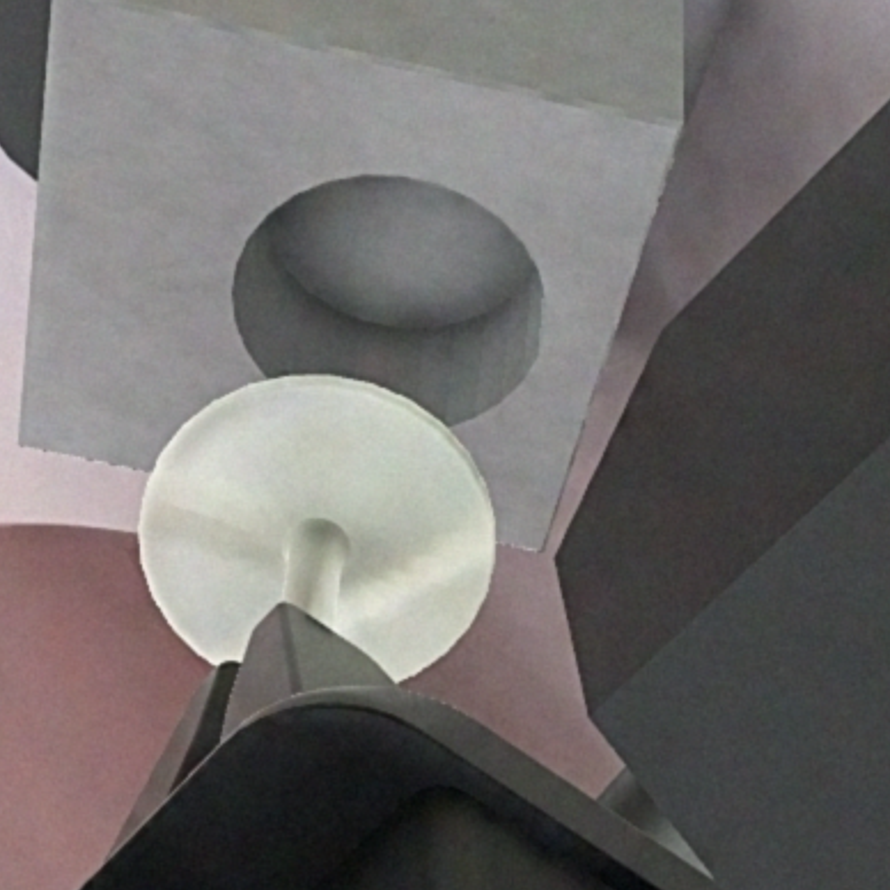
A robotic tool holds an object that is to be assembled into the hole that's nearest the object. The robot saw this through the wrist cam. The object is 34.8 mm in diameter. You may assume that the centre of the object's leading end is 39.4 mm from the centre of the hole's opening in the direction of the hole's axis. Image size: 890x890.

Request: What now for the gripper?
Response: Tilt the object's tail end 15° to the far side, pivoting on its leading end. Move the object 3.2 mm right and 0.6 mm to the far side. Then push it straight in.
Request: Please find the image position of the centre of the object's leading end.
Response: [318, 536]
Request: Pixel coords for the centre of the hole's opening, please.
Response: [388, 310]
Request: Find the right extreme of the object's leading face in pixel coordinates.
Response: [492, 565]
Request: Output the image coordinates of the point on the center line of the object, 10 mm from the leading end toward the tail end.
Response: [311, 585]
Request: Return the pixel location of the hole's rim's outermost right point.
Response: [544, 338]
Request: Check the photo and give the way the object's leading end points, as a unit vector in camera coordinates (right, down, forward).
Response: [0.03, -0.48, 0.88]
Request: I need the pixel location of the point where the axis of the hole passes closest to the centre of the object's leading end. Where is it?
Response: [349, 546]
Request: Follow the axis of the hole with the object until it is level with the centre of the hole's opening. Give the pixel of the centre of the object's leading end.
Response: [361, 301]
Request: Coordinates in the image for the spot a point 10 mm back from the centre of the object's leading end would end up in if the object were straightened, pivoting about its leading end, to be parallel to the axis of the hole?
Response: [305, 607]
